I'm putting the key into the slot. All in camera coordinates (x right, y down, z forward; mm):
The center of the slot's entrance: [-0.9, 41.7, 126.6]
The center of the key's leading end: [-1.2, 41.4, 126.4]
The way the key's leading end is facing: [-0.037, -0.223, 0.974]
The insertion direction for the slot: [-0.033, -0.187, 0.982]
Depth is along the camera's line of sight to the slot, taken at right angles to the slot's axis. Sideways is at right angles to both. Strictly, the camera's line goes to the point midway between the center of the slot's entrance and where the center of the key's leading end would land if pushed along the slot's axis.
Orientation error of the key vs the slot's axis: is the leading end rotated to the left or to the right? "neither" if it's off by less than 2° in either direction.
neither
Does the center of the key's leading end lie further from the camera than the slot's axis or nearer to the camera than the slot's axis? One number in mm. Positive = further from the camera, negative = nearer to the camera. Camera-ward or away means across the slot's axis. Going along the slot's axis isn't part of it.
-0.3
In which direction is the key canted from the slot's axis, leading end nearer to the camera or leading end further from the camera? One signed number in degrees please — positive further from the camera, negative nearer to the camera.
-2.1
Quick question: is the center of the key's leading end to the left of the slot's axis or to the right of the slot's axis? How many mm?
0.2 mm left
